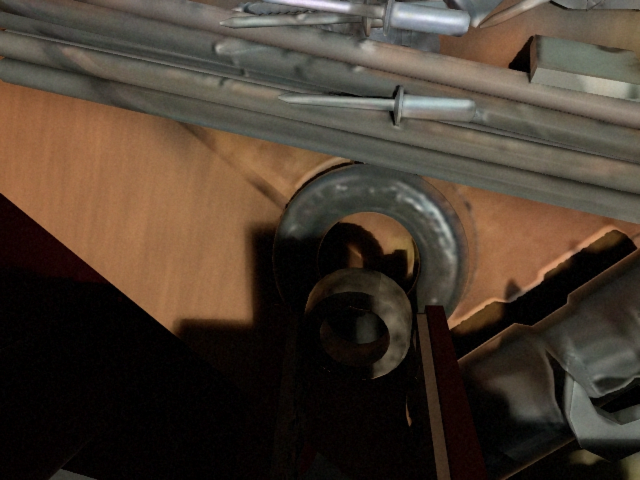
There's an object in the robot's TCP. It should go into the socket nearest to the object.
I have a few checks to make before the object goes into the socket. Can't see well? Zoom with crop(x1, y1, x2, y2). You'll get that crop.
crop(190, 100, 520, 430)
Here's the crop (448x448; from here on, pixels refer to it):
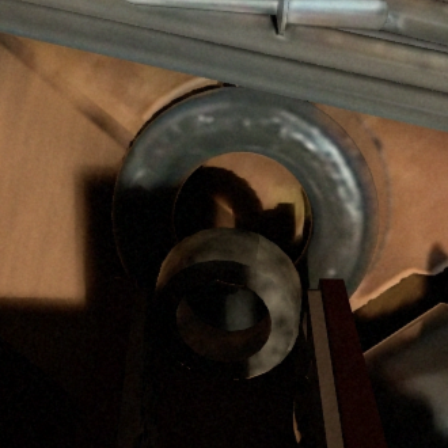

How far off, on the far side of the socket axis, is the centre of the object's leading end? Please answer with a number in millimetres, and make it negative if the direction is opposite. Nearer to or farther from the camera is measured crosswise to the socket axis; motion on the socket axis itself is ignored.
+5.8

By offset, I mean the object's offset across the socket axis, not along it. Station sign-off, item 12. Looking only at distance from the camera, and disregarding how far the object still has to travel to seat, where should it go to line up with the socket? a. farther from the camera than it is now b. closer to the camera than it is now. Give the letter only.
b

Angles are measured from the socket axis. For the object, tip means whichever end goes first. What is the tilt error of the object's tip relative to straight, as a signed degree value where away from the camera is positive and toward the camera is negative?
-10°

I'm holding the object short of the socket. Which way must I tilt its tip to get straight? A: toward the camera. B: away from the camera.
B
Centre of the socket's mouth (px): (239, 226)
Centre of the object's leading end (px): (228, 293)
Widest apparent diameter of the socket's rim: 177 px
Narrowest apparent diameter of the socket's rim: 170 px
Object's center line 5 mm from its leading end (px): (225, 310)
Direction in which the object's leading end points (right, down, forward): [0.17, -0.36, 0.92]
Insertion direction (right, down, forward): [0.16, -0.18, 0.97]

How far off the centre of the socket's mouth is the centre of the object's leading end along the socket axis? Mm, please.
Can't tell exactly when looking along the axis: roughly 17 to 30 mm. A look from the side would help.
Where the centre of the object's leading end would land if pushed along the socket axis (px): (236, 255)
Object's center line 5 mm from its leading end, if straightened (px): (225, 304)
